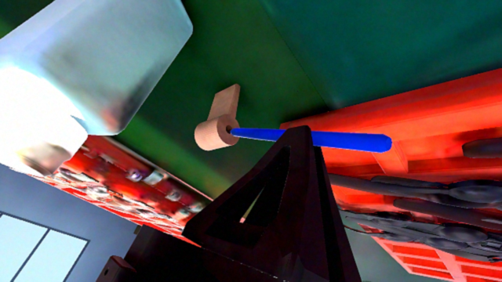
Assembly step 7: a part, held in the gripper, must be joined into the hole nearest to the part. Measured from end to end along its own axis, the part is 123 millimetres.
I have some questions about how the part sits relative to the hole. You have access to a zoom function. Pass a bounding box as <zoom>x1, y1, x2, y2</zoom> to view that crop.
<zoom>190, 70, 290, 170</zoom>
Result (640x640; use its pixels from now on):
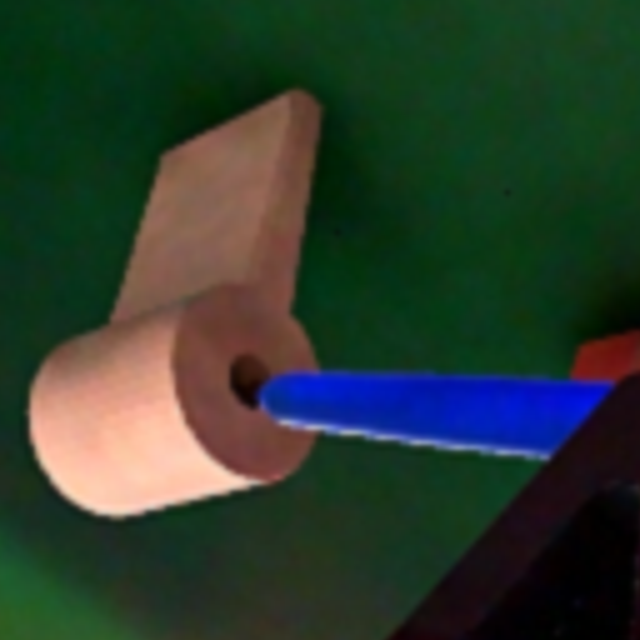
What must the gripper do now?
Swing the part's rear end 10° toward the top of the picture and 15° further from the camera, pivoting on its leading end. Shift the part 2.6 mm toward the top of the picture and 0.7 mm further from the camera. Then guide it straight in.
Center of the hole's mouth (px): (250, 381)
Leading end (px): (268, 396)
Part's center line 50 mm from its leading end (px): (518, 416)
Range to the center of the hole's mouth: 19.7 cm
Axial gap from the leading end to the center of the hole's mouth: 3.1 mm
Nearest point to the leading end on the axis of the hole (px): (266, 376)
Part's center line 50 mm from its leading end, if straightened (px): (580, 305)
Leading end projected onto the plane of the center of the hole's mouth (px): (252, 401)
